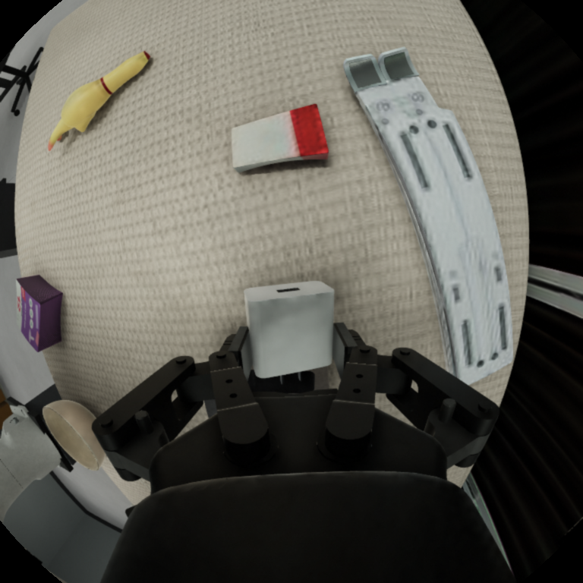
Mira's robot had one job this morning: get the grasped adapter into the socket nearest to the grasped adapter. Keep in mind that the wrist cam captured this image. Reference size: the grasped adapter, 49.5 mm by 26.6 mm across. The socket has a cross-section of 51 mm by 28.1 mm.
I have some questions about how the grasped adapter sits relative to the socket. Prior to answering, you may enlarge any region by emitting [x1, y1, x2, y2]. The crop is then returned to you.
[200, 240, 380, 420]
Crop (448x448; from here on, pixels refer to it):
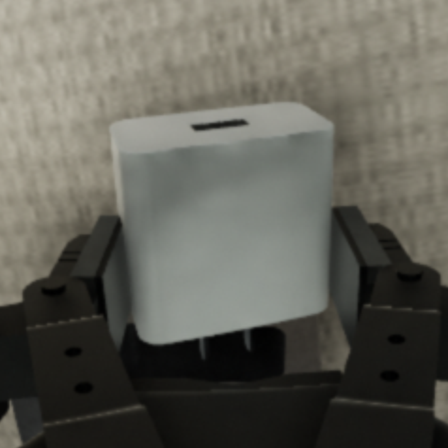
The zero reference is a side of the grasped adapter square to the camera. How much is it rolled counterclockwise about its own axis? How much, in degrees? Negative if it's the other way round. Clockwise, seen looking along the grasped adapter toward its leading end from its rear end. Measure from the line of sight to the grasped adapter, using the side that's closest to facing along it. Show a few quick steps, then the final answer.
Across its leading end, its midline runs from (202, 358) to (252, 348)
Square to the camera, that would run from (201, 354) to (253, 352)
So it's rolled about 15° counterclockwise
Final answer: 15
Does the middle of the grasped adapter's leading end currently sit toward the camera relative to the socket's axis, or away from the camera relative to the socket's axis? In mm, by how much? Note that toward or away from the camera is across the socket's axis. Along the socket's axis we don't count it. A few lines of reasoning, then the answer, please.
Leading end at (227, 353), socket at (193, 351)
Gap along the axis ≈ 0.6 mm
Pushed straight in, it lands at (227, 355)
Its miss has a component of 6.2 px toward the camera
Scale that way ≈ 1.97 px/mm
Offset = 6.2 / 1.97 = 3.1 mm
Final answer: 3.1 mm toward
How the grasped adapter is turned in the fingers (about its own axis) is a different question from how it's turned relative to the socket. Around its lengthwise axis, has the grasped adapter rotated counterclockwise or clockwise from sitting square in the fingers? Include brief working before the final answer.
Across its leading end, its midline runs from (202, 358) to (252, 348)
Square in the fingers, that would run from (201, 354) to (253, 352)
So it's rolled about 15° counterclockwise
Final answer: counterclockwise
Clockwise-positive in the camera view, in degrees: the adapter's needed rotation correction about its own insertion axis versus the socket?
22°
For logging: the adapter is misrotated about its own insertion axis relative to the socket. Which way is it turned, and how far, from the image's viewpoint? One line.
counterclockwise 22 degrees
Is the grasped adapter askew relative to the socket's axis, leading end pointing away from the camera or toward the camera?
away
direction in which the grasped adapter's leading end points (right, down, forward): [0.03, 0.96, 0.29]
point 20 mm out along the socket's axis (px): (188, 288)
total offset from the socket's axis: 10.0 mm
